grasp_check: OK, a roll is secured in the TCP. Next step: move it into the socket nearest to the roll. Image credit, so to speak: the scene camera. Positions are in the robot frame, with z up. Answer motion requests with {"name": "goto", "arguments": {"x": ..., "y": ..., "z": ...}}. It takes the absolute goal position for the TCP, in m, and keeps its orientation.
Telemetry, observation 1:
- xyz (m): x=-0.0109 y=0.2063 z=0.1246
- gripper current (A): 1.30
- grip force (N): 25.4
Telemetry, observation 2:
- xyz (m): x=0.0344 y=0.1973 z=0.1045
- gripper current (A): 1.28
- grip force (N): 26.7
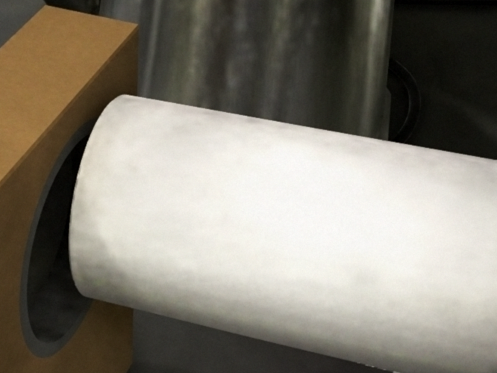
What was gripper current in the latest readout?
1.28 A
